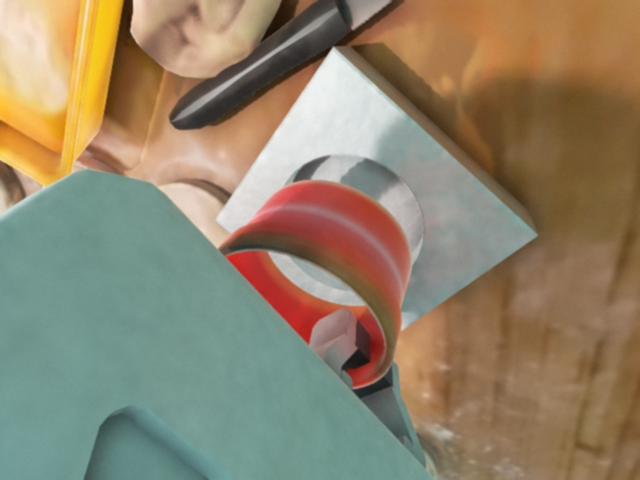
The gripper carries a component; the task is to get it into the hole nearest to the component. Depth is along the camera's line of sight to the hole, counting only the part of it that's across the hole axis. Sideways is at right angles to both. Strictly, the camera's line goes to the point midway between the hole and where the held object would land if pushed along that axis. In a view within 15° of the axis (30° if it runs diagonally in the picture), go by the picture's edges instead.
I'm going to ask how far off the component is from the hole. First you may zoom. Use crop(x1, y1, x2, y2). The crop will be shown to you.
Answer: crop(210, 60, 490, 340)
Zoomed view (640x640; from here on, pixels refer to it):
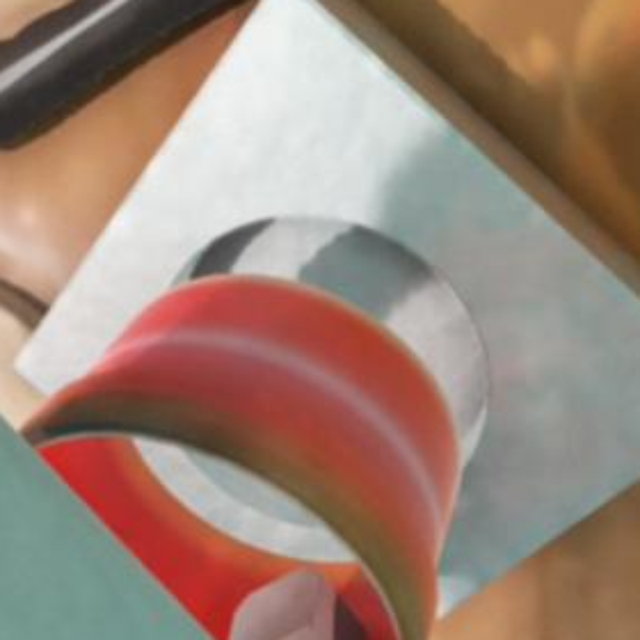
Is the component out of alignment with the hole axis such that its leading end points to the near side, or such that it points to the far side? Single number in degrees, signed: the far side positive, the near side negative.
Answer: -12
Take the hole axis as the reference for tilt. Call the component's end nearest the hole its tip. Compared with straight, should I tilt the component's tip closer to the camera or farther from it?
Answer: Farther from the camera.
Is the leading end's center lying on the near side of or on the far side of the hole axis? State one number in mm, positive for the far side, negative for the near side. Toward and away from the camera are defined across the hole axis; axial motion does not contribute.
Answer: -0.7
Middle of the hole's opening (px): [310, 385]
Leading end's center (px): [277, 435]
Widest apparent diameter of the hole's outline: 346 px
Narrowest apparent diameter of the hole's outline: 304 px
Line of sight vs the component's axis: 45°
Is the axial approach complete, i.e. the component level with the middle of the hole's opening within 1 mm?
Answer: No
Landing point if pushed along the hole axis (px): [309, 381]
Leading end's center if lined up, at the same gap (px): [278, 440]
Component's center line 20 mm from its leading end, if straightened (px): [242, 494]
